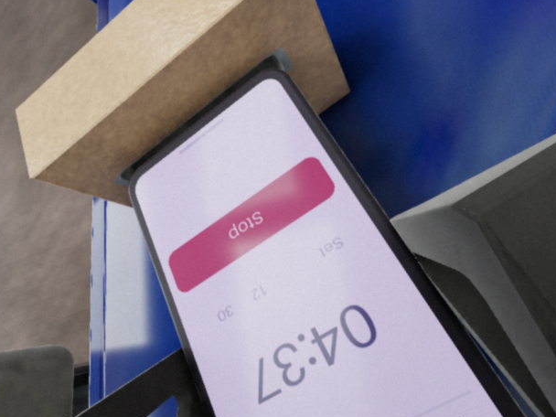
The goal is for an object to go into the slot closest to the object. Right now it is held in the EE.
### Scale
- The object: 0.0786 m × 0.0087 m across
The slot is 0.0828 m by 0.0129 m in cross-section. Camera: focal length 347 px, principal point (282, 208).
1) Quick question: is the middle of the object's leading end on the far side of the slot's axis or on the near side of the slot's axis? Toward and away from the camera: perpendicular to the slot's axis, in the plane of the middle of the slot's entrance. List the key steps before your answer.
Leading end at (200, 125), slot at (200, 125)
Gap along the axis ≈ 5.6 mm
Pushed straight in, it lands at (195, 115)
Its miss has a component of 10.6 px to the near side
Scale that way ≈ 1.7 px/mm
Offset = 10.6 / 1.7 = 6.2 mm
Answer: near side
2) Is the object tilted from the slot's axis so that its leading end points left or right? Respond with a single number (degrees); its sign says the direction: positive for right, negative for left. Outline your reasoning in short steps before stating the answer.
Leading end at (200, 125)
50 mm back along its center line: (252, 230)
If it were straight, that would be at (252, 231)
The difference has a component of 0.5 px right
At about 2.96 px/mm, that's 0.5 / 2.96 = 0.2 mm
Its rear end leans asin(0.2 / 50) = 0° that way
Answer: 0
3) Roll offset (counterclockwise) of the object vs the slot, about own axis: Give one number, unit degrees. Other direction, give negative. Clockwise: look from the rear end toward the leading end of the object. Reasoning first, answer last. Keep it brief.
Across its leading end, its midline runs from (137, 175) to (270, 70)
Matched to the slot, that would run from (137, 175) to (270, 70)
So it's rolled about 0°
Answer: 0
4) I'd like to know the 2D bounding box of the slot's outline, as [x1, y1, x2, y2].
[117, 52, 286, 185]
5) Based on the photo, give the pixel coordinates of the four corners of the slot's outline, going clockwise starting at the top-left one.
(117, 176), (274, 52), (286, 71), (139, 185)
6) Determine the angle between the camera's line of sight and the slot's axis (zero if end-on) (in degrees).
50°
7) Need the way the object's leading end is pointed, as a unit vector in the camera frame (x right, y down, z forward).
[-0.45, -0.81, 0.39]
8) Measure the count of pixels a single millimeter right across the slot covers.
2.4
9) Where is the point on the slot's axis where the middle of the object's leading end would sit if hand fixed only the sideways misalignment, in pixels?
(205, 134)
